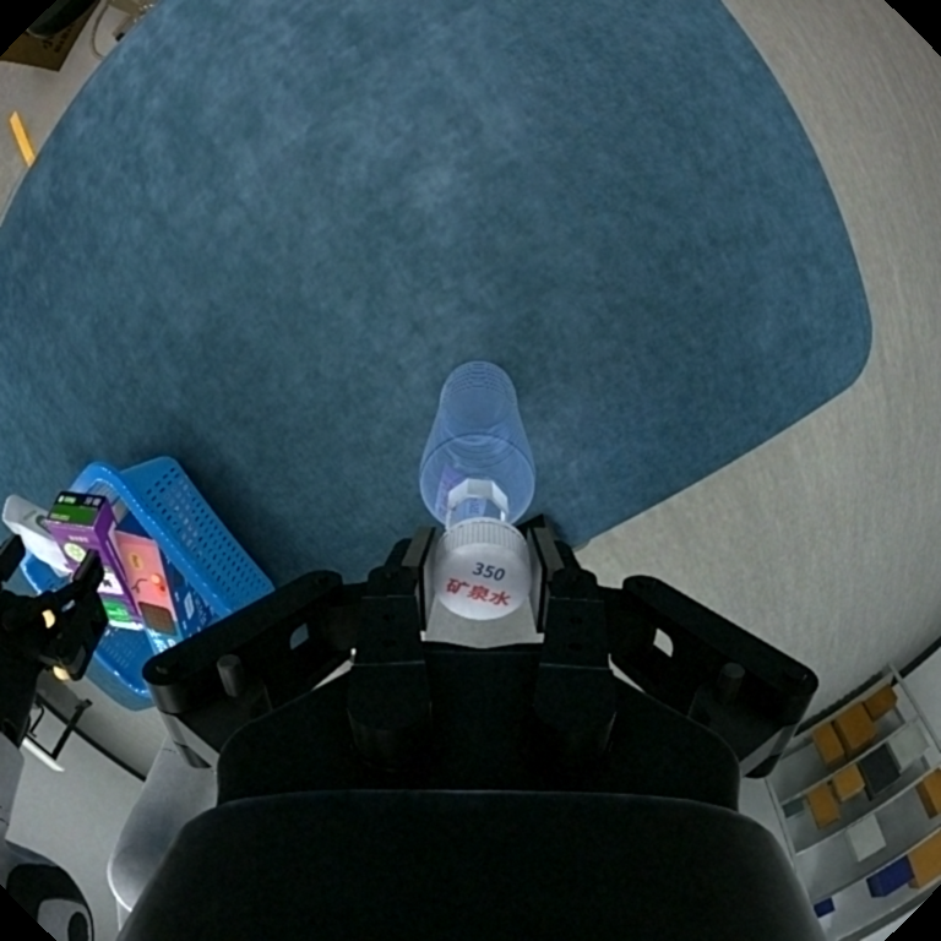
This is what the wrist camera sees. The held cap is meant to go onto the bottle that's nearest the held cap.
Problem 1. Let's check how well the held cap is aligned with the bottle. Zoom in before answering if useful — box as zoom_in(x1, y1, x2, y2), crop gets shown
zoom_in(390, 430, 590, 630)
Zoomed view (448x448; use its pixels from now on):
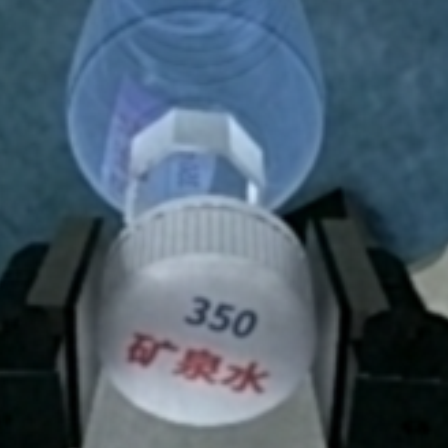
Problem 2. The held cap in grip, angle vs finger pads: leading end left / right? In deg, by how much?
left, 0.2 deg
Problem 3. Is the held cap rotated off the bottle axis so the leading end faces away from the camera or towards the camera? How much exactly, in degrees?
away, 2.8 deg
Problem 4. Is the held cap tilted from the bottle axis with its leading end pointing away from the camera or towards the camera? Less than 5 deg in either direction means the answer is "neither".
neither
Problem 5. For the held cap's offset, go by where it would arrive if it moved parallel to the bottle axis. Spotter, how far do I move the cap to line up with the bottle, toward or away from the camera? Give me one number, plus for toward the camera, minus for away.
-5.2 mm
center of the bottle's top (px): [194, 204]
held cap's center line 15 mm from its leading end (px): [206, 342]
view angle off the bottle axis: 34.3 deg
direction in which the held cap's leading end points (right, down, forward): [0.03, -0.42, 0.91]
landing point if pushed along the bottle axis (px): [206, 181]
